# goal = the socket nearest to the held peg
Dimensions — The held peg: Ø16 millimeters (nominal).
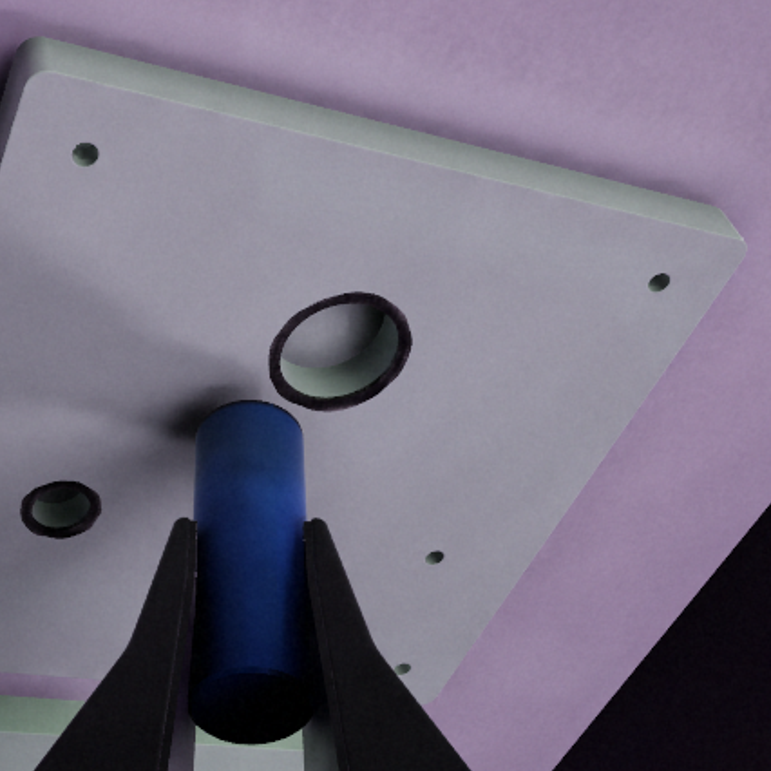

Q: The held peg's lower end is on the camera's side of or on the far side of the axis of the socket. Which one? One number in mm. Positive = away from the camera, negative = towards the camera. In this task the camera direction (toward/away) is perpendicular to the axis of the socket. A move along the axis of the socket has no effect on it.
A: 4.5
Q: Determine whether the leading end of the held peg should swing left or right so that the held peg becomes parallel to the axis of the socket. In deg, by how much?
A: Left, 12°
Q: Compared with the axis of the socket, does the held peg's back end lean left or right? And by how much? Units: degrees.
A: Left, 12°
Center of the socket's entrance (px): (340, 353)
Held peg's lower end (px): (249, 438)
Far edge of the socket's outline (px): (353, 395)
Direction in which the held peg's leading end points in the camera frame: [0.01, -0.73, 0.69]
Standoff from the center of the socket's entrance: 5.6 mm
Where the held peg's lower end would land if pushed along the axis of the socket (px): (241, 413)
